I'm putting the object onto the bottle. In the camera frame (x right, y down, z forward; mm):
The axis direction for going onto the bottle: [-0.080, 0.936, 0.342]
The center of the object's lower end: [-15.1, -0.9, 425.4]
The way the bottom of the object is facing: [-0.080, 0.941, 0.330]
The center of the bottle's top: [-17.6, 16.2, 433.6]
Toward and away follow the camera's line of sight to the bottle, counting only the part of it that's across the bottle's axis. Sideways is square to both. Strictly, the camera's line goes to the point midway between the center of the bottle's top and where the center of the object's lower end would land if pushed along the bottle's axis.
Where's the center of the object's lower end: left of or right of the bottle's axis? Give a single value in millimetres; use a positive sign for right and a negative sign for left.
+0.9

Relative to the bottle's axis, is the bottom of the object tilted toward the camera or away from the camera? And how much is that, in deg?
1° toward

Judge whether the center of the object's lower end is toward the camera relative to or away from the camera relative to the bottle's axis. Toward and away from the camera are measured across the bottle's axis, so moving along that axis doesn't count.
Toward
